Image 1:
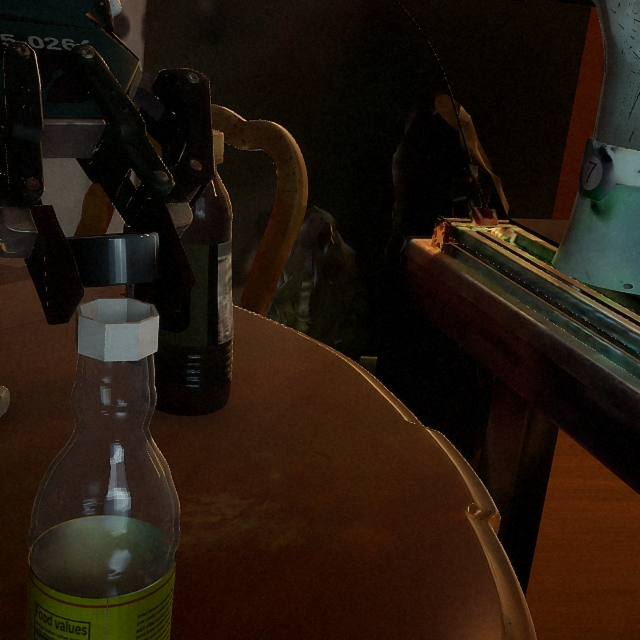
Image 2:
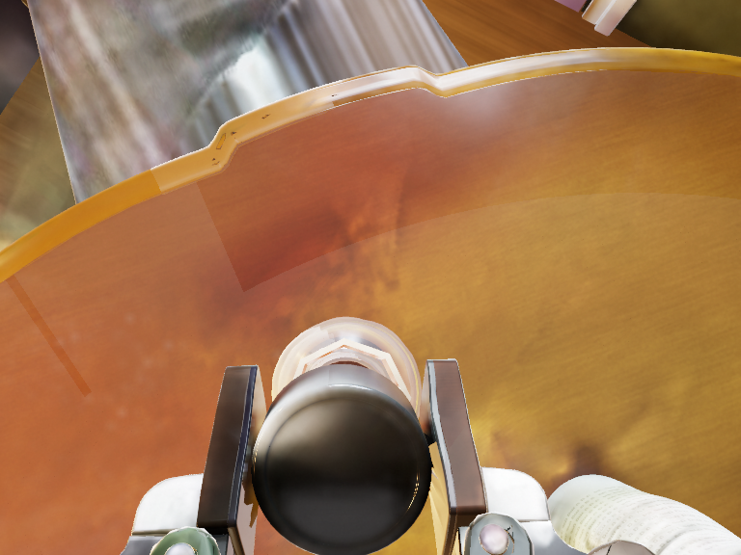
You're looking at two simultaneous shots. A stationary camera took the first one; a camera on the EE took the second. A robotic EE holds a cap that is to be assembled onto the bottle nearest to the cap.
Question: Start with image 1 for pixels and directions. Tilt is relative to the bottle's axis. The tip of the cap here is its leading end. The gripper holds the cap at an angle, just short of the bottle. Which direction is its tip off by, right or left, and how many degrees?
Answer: Right, 7 degrees

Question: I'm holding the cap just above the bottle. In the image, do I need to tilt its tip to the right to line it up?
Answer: No

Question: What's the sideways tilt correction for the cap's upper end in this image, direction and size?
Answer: Right, 7°

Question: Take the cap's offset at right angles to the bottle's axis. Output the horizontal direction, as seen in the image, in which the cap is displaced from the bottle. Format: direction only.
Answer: left

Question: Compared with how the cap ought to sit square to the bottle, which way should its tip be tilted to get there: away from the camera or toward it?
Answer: Away from the camera

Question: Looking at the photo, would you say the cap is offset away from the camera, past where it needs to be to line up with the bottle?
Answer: Yes
